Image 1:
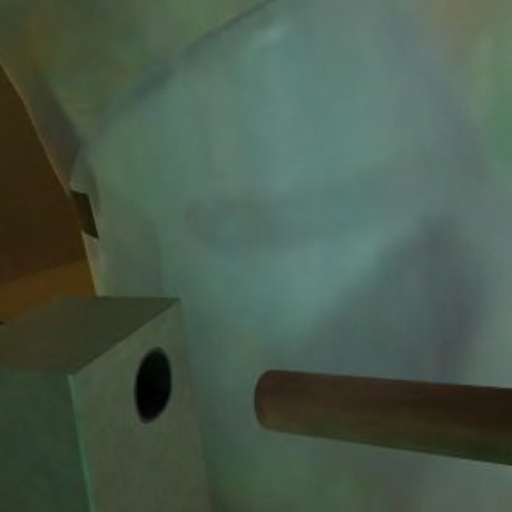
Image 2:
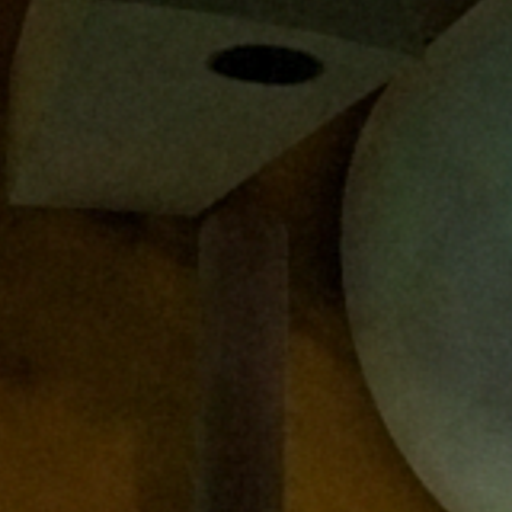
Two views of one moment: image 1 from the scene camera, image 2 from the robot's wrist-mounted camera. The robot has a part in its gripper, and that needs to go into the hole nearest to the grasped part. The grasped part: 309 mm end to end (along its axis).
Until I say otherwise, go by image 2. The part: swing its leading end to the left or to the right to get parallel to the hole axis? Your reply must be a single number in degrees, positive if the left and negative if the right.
-1

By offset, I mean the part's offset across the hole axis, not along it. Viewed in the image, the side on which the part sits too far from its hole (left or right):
Left

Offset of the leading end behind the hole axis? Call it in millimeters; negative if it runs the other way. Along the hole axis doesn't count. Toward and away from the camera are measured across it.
-2.4

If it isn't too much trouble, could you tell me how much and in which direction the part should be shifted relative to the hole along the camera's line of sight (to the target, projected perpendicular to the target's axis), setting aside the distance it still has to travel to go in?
2.4 mm away from the camera
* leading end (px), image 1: x=258, y=399
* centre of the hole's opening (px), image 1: x=154, y=385
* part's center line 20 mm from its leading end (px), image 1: x=375, y=410
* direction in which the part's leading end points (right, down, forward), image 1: [-0.83, 0.08, 0.55]
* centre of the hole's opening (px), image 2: x=265, y=66
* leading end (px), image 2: x=243, y=212
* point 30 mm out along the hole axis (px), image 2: x=265, y=259
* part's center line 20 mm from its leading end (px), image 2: x=244, y=354
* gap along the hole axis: 23.8 mm
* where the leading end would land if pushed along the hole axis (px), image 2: x=243, y=59
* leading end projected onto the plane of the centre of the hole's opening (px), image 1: x=144, y=387
